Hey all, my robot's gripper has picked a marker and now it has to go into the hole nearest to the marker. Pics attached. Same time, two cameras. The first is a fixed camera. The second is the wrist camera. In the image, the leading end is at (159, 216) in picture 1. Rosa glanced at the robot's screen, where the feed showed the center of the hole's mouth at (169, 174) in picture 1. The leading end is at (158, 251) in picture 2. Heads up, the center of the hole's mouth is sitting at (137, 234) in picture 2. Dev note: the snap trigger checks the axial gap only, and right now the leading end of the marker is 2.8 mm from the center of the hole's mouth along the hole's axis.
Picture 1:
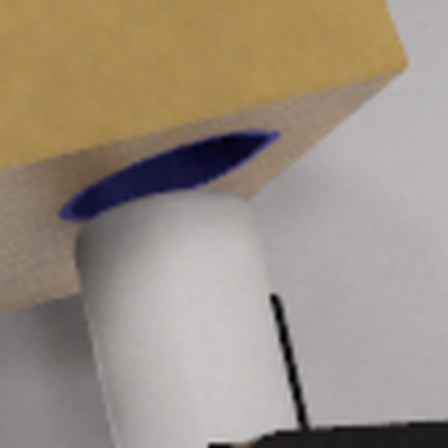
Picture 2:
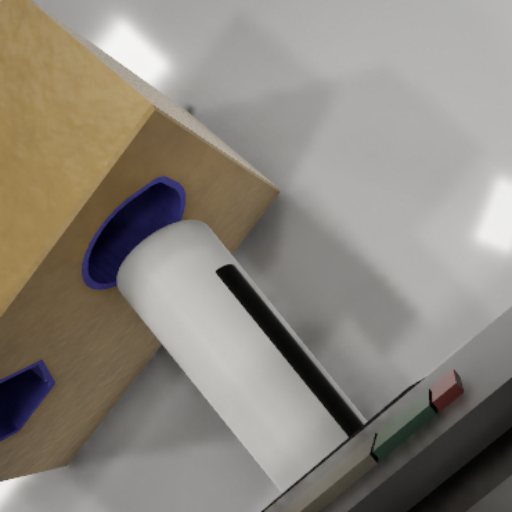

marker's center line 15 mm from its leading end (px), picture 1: (193, 367)
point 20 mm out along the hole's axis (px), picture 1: (247, 372)
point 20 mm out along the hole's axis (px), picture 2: (236, 318)
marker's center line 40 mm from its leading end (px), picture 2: (319, 450)
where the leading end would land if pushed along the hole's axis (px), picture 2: (145, 240)
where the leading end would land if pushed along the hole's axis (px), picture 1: (149, 188)
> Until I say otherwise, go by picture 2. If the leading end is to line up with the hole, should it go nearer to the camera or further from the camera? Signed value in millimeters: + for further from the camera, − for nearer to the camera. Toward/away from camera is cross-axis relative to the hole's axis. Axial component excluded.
-3.6
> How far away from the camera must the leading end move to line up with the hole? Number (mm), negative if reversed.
-3.6
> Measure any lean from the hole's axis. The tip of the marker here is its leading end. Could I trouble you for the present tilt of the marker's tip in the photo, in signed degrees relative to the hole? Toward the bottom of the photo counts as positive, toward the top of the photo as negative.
-10°
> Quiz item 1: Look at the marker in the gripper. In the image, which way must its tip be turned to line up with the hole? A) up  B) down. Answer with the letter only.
B
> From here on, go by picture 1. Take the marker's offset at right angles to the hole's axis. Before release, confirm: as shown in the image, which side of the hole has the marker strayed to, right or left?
Left
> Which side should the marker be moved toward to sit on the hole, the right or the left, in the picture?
right
